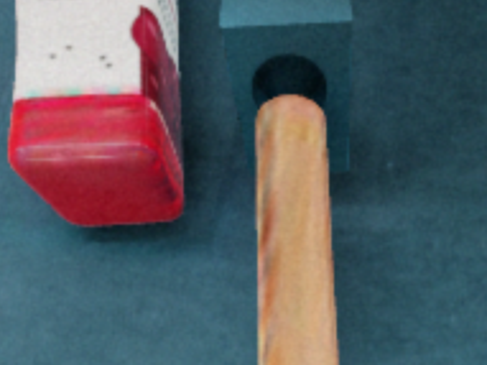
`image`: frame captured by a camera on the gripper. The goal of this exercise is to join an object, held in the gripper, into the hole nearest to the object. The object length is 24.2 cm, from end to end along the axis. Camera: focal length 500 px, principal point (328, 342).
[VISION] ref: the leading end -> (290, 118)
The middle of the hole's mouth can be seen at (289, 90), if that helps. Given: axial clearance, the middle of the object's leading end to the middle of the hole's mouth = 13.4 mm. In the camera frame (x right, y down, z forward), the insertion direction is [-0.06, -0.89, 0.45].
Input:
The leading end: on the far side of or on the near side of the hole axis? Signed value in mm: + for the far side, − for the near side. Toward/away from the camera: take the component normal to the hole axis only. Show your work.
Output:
Leading end at (290, 118), hole at (289, 90)
Gap along the axis ≈ 13.4 mm
Pushed straight in, it lands at (289, 94)
Its miss has a component of 4.0 px to the far side
Scale that way ≈ 2.3 px/mm
Offset = 4.0 / 2.3 = 1.7 mm
Answer: 1.7
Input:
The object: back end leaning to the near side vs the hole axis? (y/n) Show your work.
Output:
If it were straight, the object would be seen about 39° from end-on
It's seen about 50° from end-on
Its back end leans 50 - 39 = 11° to the far side, so its leading end points to the near side
Answer: No
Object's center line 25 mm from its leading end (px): (292, 175)
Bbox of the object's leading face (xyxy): [256, 92, 324, 140]
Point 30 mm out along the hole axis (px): (291, 145)
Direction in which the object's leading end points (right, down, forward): [-0.05, -0.96, 0.27]
